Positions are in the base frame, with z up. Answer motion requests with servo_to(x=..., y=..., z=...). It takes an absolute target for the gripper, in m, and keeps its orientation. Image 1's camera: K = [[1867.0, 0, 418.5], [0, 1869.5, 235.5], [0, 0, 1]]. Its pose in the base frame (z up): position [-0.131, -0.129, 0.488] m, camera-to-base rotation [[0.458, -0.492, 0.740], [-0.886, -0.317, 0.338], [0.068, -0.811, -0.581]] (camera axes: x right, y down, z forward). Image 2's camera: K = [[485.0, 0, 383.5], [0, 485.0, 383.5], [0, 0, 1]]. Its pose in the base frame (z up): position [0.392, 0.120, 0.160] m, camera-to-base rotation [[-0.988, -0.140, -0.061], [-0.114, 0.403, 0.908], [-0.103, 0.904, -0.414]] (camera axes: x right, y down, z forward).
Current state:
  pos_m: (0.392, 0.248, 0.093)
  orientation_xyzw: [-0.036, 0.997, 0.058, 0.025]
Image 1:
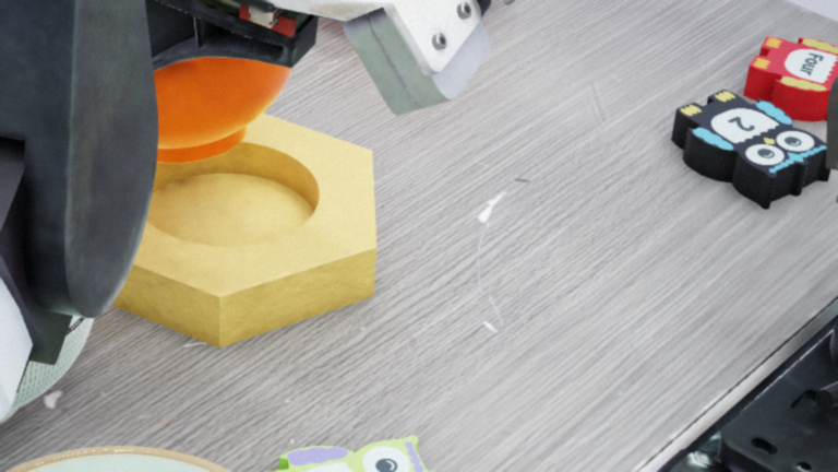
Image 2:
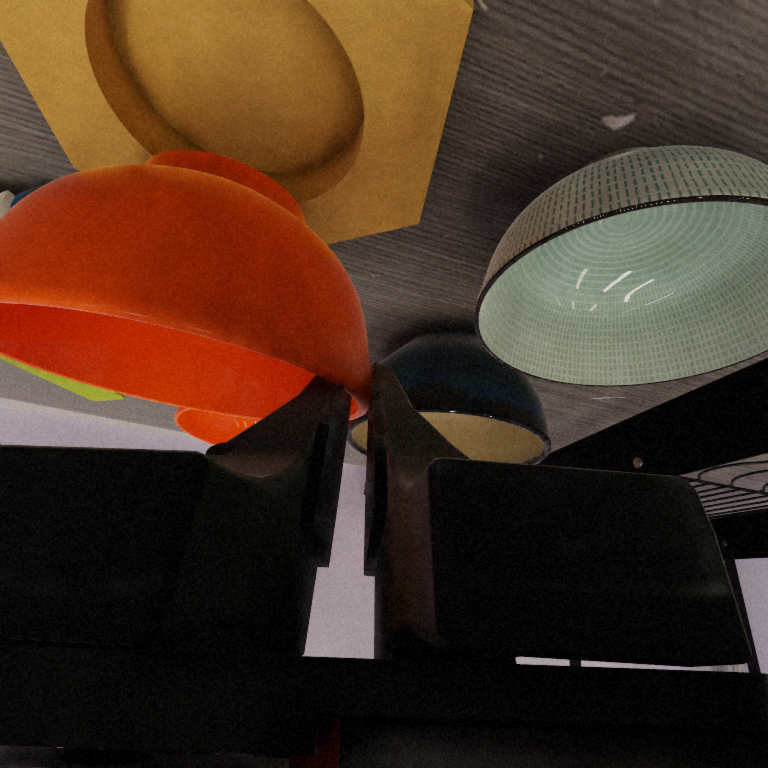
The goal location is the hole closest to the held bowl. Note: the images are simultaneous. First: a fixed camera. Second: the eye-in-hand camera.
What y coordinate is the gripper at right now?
0.248
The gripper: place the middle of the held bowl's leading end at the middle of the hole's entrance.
servo_to(x=0.392, y=0.228, z=0.072)
